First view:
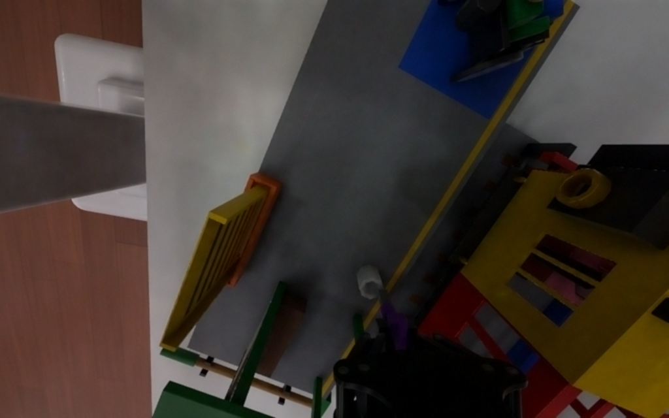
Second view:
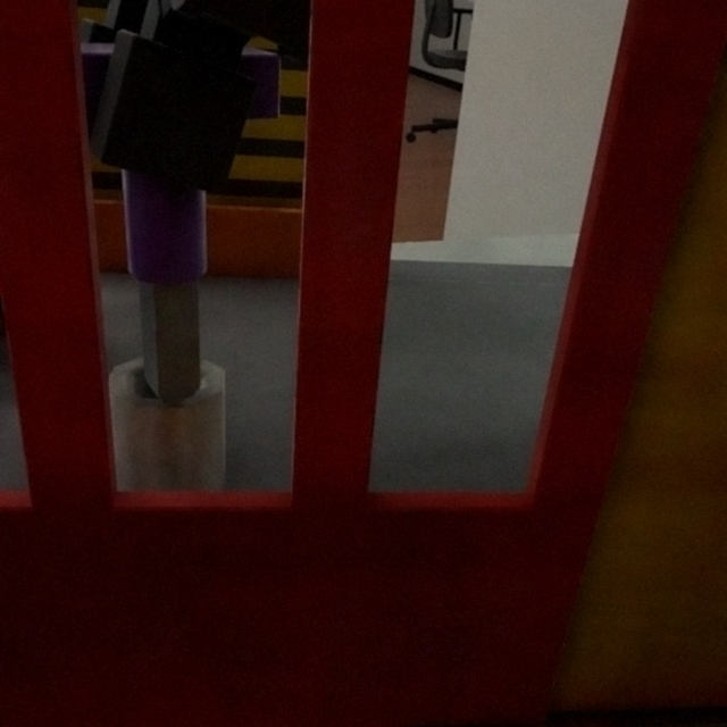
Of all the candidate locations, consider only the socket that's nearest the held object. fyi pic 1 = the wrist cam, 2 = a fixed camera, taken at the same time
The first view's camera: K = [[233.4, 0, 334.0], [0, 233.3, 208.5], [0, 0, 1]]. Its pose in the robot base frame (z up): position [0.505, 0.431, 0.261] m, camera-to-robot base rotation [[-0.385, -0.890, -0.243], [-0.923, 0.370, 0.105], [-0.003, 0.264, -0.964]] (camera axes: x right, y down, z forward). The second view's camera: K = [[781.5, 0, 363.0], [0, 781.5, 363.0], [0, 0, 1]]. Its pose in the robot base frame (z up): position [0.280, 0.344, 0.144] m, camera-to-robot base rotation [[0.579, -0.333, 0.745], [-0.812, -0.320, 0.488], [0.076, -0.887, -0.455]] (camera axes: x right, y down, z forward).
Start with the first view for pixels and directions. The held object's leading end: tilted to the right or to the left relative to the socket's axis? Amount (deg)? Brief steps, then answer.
Leading end at (381, 291)
50 mm back along its center line: (394, 332)
If it were straight, that would be at (395, 332)
The difference has a component of 0.3 px to the left
At about 1.38 px/mm, that's 0.3 / 1.38 = 0.2 mm
Its back end leans asin(0.2 / 50) = 0° that way
Answer: 0 deg

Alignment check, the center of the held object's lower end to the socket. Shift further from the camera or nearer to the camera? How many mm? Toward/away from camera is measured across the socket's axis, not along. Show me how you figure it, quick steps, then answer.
The first view: leading end at (381, 291), socket at (371, 288)
The second view: leading end at (173, 394), socket at (166, 378)
Let g be the gap along the axis, d the offset away from the first view's camera, and s the offset to the right in the first view
s ≈ 8.5 mm
In the first view it looks 4.6 mm out along the axis: 0.57 g + 0.82 d - 0.03 s = 4.6
In the second view it looks -3.1 mm out along the axis: 0.88 g - 0.27 d - 0.39 s = -3.1
Solving: g = 1.7 mm, d = 4.7 mm
Answer: 4.7 mm nearer
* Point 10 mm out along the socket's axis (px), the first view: (373, 295)
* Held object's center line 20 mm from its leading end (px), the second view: (168, 294)
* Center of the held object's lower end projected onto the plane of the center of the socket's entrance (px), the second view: (173, 402)
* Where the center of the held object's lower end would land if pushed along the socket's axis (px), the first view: (381, 290)

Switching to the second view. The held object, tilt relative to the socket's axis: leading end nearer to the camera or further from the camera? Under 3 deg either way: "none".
none

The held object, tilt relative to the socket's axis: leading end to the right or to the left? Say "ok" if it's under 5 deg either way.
ok

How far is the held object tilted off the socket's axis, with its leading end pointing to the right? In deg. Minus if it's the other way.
0
